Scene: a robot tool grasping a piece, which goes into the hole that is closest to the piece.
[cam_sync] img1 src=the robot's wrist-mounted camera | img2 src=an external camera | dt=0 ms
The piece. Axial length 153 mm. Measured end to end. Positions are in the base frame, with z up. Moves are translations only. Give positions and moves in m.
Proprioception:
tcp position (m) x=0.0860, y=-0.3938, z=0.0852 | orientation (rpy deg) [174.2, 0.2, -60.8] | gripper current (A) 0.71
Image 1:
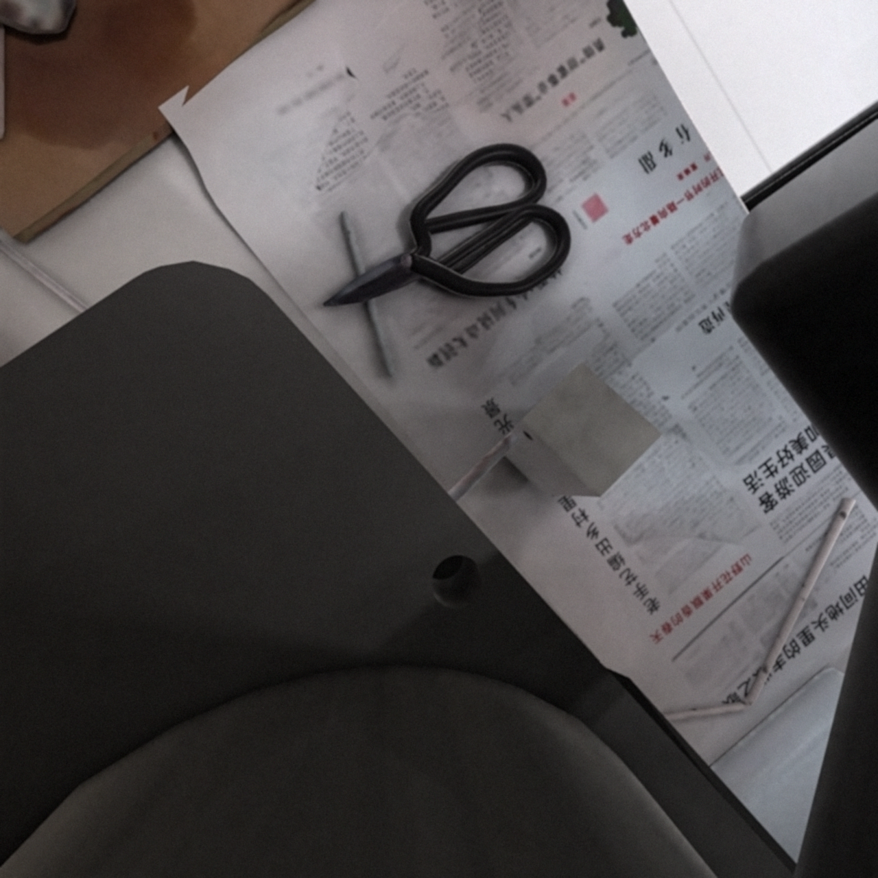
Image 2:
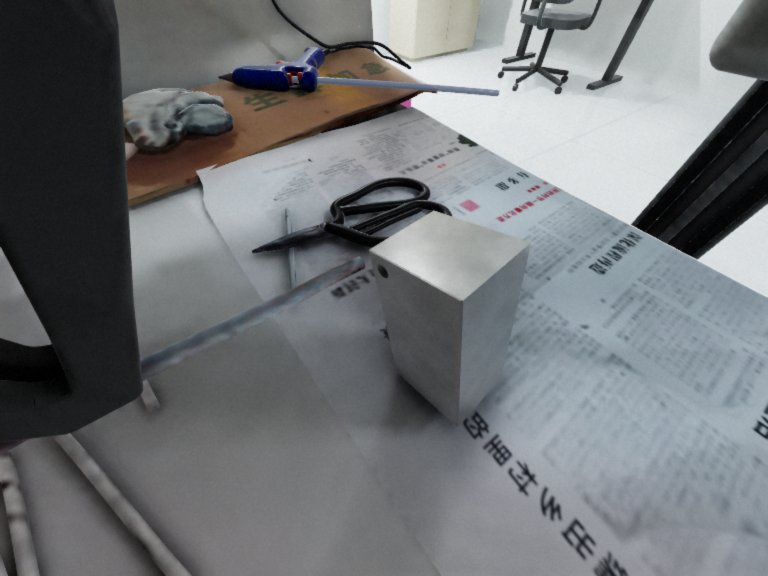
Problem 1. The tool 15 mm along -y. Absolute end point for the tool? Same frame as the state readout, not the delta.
x=0.0860, y=-0.4088, z=0.0852
